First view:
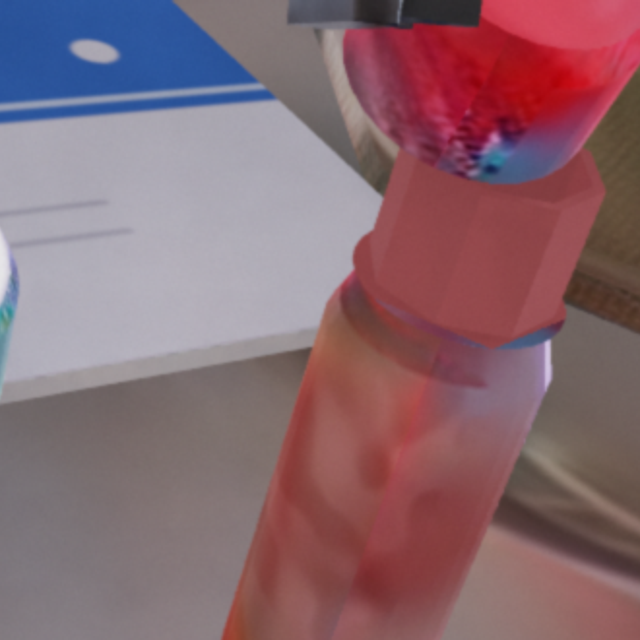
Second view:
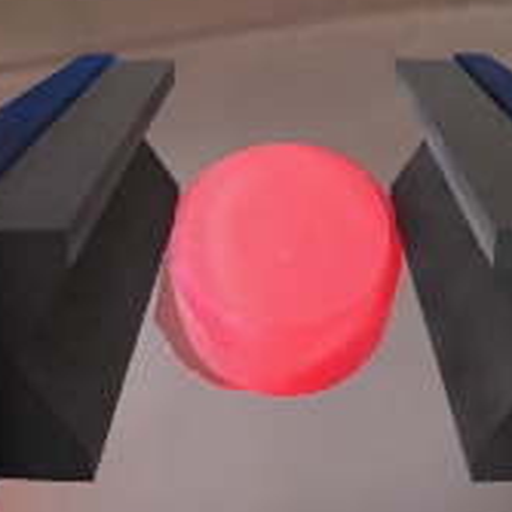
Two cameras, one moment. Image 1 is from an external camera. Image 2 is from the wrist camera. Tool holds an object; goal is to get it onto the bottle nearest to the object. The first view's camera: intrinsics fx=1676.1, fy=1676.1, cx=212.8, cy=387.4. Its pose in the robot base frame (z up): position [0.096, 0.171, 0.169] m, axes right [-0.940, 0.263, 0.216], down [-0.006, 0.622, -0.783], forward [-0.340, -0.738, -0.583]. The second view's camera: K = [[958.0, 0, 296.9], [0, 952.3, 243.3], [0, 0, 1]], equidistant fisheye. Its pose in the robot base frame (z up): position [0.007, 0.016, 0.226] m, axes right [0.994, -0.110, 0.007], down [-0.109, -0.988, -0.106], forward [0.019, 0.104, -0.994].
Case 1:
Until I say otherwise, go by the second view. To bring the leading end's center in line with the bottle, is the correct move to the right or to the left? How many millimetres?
Left, 8 mm

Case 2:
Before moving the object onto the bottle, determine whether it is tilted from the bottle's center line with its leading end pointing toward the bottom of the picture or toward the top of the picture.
Down

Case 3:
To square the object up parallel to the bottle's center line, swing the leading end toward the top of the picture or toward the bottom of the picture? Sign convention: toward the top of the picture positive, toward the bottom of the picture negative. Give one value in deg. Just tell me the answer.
22
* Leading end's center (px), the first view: (466, 79)
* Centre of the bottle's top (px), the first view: (506, 153)
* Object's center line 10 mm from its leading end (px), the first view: (502, 17)
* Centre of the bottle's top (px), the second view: (232, 300)
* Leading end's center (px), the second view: (284, 297)
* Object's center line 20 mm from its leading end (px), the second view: (284, 227)
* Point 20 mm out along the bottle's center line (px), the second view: (222, 293)
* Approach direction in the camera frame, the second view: [-0.01, 0.11, 0.99]
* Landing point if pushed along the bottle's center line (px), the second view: (285, 300)
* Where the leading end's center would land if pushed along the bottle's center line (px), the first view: (443, 146)
